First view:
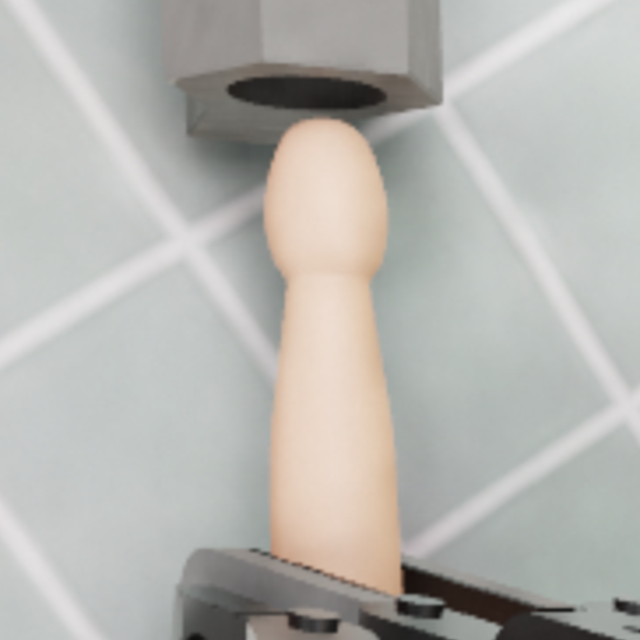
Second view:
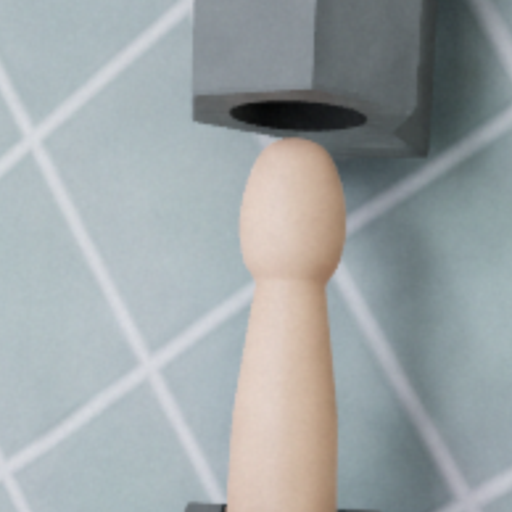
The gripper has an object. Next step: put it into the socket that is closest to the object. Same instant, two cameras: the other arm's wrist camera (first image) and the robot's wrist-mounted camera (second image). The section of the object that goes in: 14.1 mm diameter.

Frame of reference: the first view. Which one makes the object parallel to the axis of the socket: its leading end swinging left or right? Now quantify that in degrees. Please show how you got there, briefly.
Leading end at (323,120)
30 mm back along its center line: (331,385)
If it were straight, that would be at (332,385)
The difference has a component of 1.4 px left
At about 8.78 px/mm, that's 1.4 / 8.78 = 0.2 mm
Its rear end leans asin(0.2 / 30) = 0° that way
Answer: 0°
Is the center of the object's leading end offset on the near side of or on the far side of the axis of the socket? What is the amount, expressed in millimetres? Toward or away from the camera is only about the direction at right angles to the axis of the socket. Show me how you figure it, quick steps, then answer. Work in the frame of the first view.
The first view: leading end at (323,120), socket at (307,93)
The second view: leading end at (296,139), socket at (298,116)
Let g be the gap along the axis, d the offset away from the first view's camera, and s the offset to the right in the first view
s ≈ 1.8 mm
In the first view it looks 2.9 mm out along the axis: 0.98 g + 0.21 d = 2.9
In the second view it looks -0.1 mm across the axis (right is positive): 0.62 d + 0.78 s = -0.1
Solving: g = 3.5 mm, d = -2.4 mm
Answer: Near side, 2.4 mm
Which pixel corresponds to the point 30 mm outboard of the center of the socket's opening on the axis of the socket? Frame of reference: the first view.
(315,356)
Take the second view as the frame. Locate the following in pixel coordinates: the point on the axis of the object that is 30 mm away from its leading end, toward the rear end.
(287,373)
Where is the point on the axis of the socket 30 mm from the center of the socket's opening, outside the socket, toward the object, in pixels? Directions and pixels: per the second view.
(289,347)
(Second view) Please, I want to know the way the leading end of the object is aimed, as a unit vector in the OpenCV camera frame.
[0.04, -0.99, -0.14]
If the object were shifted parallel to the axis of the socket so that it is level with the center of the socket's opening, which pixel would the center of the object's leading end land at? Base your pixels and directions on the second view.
(297,111)
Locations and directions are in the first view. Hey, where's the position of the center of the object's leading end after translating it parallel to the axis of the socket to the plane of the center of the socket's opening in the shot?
(322,89)
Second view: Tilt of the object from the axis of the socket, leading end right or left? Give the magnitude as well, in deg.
0°
